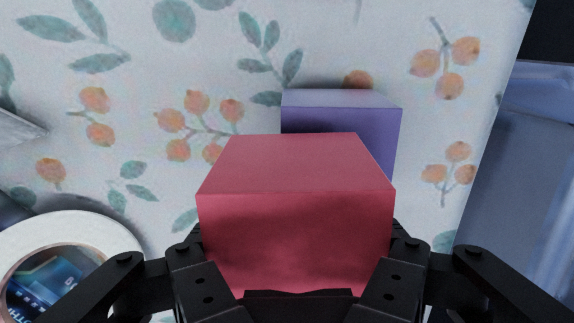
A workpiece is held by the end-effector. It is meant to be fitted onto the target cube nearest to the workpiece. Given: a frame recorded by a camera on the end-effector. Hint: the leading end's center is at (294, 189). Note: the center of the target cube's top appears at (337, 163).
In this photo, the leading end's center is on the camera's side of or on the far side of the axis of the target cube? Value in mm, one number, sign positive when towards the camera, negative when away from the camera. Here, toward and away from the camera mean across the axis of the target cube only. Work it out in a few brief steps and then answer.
Leading end at (294, 189), target cube at (337, 163)
Gap along the axis ≈ 10.7 mm
Pushed straight on, it lands at (294, 181)
Its miss has a component of 8.8 px away from the camera
Scale that way ≈ 1.45 px/mm
Offset = 8.8 / 1.45 = 6.1 mm
Final answer: -6.1
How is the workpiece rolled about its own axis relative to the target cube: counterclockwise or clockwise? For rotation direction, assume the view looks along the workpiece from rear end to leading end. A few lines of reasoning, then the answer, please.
Across its leading end, its midline runs from (236, 190) to (352, 187)
Matched to the target cube, that would run from (236, 188) to (352, 190)
So it's rolled about 3° counterclockwise
Final answer: counterclockwise
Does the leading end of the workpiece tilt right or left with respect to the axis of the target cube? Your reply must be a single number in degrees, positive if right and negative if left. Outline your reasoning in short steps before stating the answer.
Leading end at (294, 189)
50 mm back along its center line: (296, 240)
If it were straight, that would be at (296, 240)
The difference has a component of 0.3 px left
At about 2.22 px/mm, that's 0.3 / 2.22 = 0.1 mm
Its rear end leans asin(0.1 / 50) = 0° that way
Final answer: 0
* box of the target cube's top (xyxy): [279, 105, 404, 214]
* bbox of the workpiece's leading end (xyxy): [230, 131, 355, 238]
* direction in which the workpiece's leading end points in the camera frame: [0.01, -0.37, 0.93]
